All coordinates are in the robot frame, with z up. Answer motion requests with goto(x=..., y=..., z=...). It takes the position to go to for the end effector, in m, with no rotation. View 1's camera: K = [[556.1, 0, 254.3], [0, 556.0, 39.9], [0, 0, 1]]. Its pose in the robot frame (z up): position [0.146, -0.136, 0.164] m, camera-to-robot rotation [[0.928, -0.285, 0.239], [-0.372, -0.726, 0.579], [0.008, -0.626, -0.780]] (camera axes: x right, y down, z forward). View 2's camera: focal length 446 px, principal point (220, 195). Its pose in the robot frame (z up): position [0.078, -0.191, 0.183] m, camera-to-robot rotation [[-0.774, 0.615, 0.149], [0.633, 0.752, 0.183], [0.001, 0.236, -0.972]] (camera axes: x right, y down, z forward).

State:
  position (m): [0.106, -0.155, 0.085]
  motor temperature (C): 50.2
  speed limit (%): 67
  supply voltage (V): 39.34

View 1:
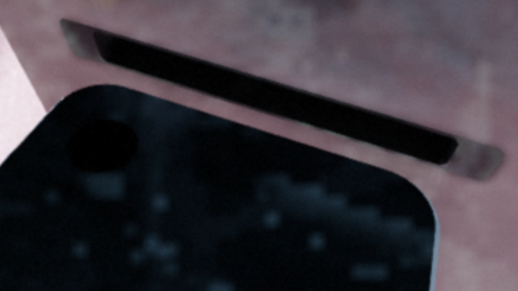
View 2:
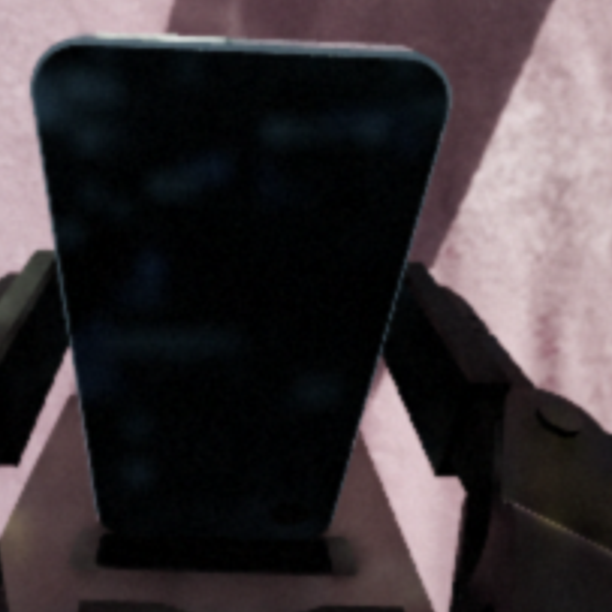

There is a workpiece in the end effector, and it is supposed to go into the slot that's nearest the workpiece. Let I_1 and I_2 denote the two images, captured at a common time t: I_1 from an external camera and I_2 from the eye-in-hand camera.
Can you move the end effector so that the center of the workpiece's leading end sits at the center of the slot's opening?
goto(x=0.111, y=-0.149, z=0.087)
